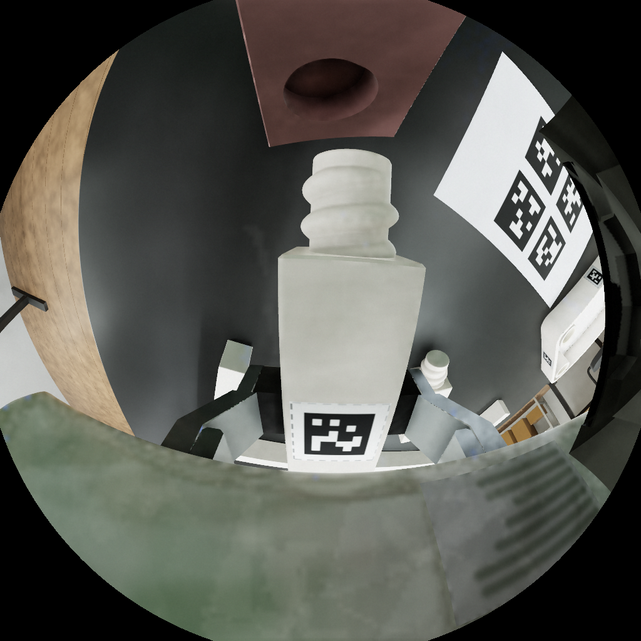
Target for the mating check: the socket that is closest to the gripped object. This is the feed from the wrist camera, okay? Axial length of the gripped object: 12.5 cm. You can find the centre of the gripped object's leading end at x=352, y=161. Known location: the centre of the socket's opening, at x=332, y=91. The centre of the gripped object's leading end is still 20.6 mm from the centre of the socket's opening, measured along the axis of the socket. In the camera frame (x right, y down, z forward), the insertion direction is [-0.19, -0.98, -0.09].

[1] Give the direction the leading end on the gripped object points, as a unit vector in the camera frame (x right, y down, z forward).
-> [0.04, -0.93, -0.36]
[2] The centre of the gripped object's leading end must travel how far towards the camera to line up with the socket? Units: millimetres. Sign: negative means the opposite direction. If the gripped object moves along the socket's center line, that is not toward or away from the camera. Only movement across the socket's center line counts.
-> 8.2
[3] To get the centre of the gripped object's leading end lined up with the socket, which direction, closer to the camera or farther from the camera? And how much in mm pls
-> Closer, 8.2 mm
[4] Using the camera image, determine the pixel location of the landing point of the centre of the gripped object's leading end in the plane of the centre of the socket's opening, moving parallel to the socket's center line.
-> x=335, y=110
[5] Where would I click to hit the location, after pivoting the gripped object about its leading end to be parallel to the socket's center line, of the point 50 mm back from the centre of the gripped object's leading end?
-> x=393, y=350
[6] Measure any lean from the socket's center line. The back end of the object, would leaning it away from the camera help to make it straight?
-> No
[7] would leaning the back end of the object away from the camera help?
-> no
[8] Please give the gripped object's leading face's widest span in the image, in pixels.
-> 79 px
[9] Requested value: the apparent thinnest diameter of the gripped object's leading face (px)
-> 23 px
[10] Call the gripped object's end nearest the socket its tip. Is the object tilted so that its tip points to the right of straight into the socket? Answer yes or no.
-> yes
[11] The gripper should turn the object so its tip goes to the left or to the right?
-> So the tip goes to the left.
